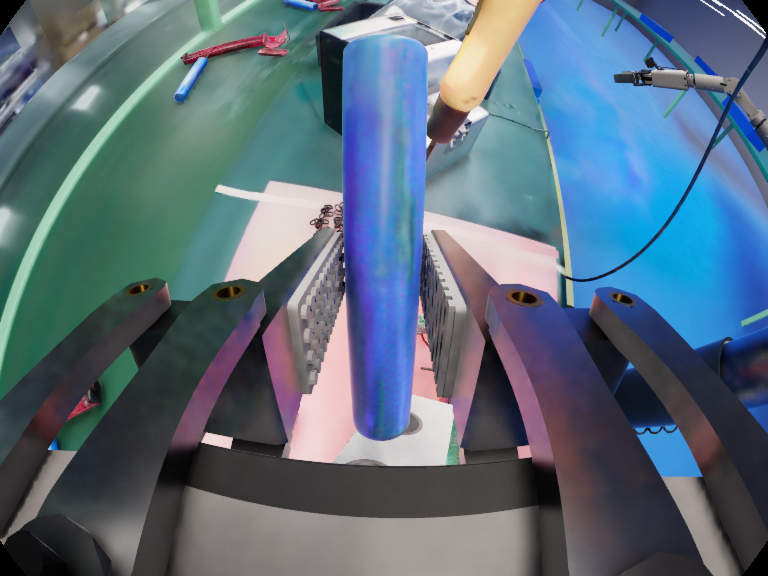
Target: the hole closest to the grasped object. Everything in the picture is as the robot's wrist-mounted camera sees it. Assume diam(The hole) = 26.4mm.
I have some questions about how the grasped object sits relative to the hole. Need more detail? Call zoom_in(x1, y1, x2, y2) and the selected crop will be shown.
zoom_in(110, 176, 510, 576)
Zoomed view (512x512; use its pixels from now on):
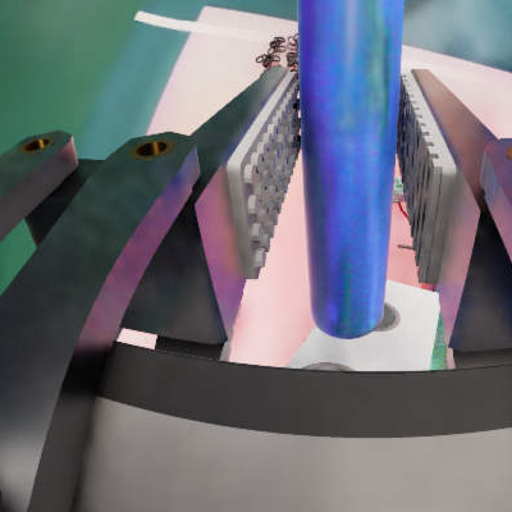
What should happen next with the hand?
Swing the grasped object's back end 8 degrees to the right and 15 degrees away from the viewer, pivoting on its leading end. Shift the grasped object 0.9 mm to the right and 3.3 mm toward the viewer. Then guide it straight in.
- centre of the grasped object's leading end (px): (347, 315)
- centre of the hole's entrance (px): (332, 388)
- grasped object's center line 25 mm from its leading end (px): (347, 261)
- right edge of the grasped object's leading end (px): (381, 319)
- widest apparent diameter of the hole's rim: 70 px
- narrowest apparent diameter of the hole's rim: 46 px
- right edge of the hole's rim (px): (366, 395)
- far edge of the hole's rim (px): (337, 367)
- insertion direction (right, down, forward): [-0.18, 0.97, 0.18]
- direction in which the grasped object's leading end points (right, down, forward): [-0.01, 0.92, 0.40]
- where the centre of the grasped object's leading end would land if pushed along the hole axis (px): (331, 382)
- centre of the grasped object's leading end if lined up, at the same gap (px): (348, 321)
